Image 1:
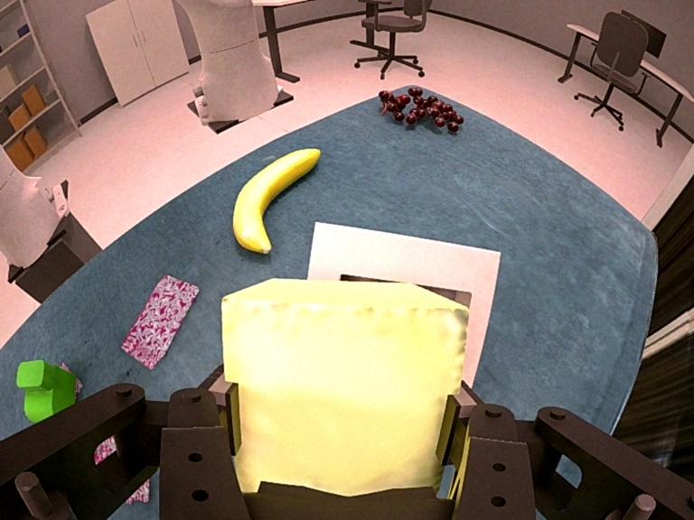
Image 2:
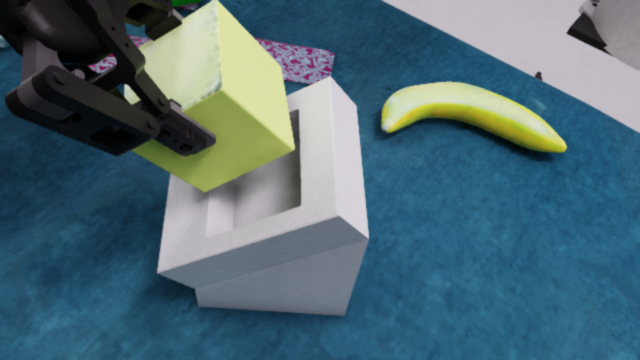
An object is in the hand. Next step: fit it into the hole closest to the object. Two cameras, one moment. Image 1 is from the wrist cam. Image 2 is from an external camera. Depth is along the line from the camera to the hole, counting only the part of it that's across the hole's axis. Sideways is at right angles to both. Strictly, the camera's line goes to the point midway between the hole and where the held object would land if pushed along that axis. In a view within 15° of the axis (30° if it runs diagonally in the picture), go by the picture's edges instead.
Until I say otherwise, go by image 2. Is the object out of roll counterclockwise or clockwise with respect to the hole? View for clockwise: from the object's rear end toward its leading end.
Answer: Counterclockwise
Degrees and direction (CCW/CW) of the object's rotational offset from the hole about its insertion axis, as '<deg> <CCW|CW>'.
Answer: 6 CCW
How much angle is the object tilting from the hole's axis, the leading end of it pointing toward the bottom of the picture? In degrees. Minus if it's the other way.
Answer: -1
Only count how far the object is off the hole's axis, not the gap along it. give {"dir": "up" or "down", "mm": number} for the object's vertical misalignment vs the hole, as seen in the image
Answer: {"dir": "up", "mm": 19.0}
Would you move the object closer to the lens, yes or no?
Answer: Yes
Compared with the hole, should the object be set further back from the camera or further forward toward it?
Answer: Further forward
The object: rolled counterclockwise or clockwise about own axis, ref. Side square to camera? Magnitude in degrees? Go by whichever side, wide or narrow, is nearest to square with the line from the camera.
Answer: 35° clockwise
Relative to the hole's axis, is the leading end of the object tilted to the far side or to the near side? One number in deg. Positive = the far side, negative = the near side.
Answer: 3
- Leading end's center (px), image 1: (339, 349)
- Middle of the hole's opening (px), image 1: (396, 349)
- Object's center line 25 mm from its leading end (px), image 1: (339, 367)
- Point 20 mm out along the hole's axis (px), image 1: (401, 362)
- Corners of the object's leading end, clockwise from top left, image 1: (271, 277), (412, 283), (401, 410), (272, 405)
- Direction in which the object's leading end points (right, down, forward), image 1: [-0.03, -0.03, 1.00]
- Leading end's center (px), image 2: (244, 128)
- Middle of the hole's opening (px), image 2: (252, 172)
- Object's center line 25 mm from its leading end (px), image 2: (220, 109)
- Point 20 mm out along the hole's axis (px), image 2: (232, 157)
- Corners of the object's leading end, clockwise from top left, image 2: (200, 110), (282, 66), (296, 150), (204, 193)
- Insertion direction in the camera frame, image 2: [0.52, 0.44, 0.73]
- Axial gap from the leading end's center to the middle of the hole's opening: 8.7 mm
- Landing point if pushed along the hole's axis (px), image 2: (252, 135)
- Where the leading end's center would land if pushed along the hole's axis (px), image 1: (340, 344)
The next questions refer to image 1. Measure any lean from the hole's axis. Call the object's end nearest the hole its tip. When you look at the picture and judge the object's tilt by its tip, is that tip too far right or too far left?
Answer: The tip is too far left.
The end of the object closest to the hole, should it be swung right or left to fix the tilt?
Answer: It should be swung right.
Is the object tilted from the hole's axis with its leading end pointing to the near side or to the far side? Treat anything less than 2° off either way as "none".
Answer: none
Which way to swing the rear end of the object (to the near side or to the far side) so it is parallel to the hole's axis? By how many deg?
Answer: 1° to the far side
